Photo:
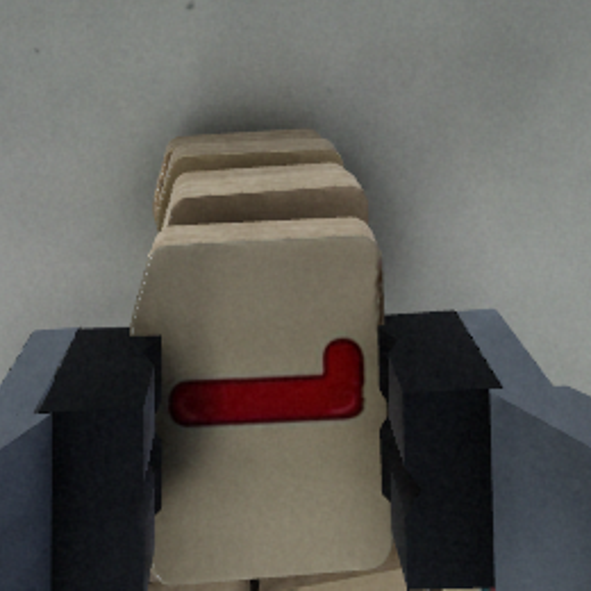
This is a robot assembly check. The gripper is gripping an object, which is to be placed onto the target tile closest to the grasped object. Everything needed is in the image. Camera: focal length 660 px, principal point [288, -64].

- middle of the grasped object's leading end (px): [259, 375]
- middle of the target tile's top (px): [267, 326]
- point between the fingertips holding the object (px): [269, 374]
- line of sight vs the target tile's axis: 32°
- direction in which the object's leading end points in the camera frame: [-0.06, 0.06, 1.00]
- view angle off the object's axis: 30°
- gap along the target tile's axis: 8.7 mm
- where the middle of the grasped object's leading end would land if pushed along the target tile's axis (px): [254, 330]
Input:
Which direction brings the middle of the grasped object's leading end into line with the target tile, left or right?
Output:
right
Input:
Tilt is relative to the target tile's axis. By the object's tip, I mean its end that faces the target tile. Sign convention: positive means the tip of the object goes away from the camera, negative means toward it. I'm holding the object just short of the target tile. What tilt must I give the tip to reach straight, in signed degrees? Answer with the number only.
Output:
-5
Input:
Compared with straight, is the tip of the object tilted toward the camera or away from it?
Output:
The tip is tilted 5° away from the camera.
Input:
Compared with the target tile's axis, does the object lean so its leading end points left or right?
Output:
right
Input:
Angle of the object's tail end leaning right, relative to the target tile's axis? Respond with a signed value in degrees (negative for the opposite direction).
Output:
-4
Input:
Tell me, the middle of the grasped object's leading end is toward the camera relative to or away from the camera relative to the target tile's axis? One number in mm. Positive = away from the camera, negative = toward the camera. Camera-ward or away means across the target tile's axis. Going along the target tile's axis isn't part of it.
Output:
0.2
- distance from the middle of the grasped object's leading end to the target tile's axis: 1.8 mm
